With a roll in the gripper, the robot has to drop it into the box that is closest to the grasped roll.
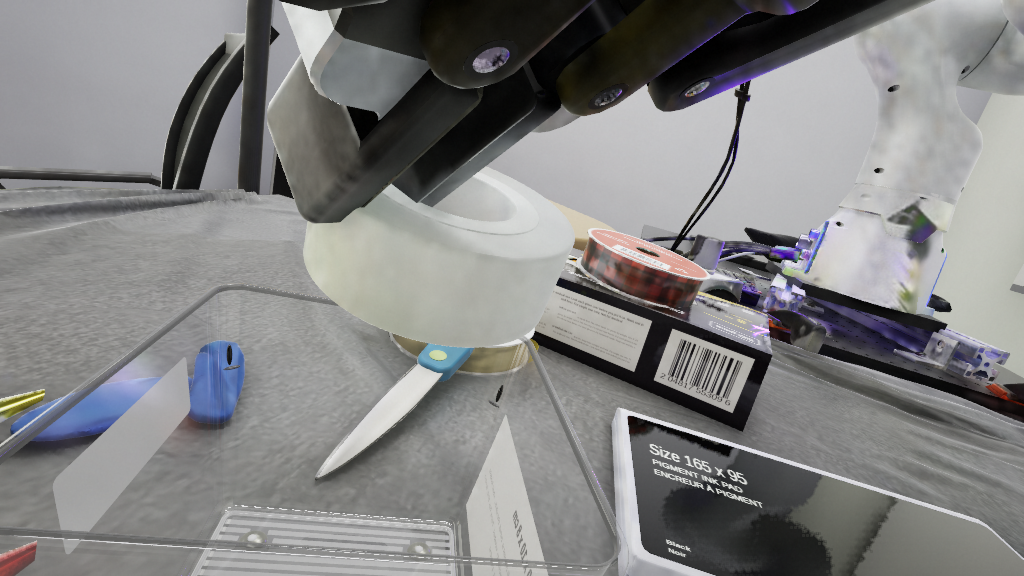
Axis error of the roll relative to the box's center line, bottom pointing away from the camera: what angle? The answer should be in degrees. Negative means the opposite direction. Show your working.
If it were straight, the roll would be seen about 74° from end-on
It's seen about 61° from end-on
Its back end leans 74 - 61 = 13° towards the camera, so its bottom points away from the camera
Answer: 13
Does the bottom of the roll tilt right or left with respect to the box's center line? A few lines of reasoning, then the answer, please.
Bottom at (430, 271)
10 mm back along its center line: (442, 231)
If it were straight, that would be at (440, 227)
The difference has a component of 2.9 px right
At about 4.71 px/mm, that's 2.9 / 4.71 = 0.6 mm
Its back end leans asin(0.6 / 10) = 3° that way, so its bottom points left
Answer: Left
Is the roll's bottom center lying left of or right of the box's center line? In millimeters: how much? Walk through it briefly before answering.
Bottom at (430, 271), box at (367, 381)
Gap along the axis ≈ 29.0 mm
Pushed straight in, it lands at (406, 385)
Its miss has a component of 39.1 px right
Scale that way ≈ 4.34 px/mm
Offset = 39.1 / 4.34 = 9.0 mm
Answer: 9.0 mm right
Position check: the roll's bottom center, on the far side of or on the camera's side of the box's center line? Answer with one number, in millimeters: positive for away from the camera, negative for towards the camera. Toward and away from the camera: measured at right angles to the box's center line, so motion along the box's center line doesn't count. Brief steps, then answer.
Bottom at (430, 271), box at (367, 381)
Gap along the axis ≈ 29.0 mm
Pushed straight in, it lands at (406, 385)
Its miss has a component of 1.3 px away from the camera
Scale that way ≈ 2.13 px/mm
Offset = 1.3 / 2.13 = 0.6 mm
Answer: 0.6
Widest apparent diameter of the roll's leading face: 246 px
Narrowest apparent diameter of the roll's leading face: 119 px
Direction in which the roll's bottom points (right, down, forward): [-0.33, 0.83, 0.46]
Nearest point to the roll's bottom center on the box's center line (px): (389, 263)
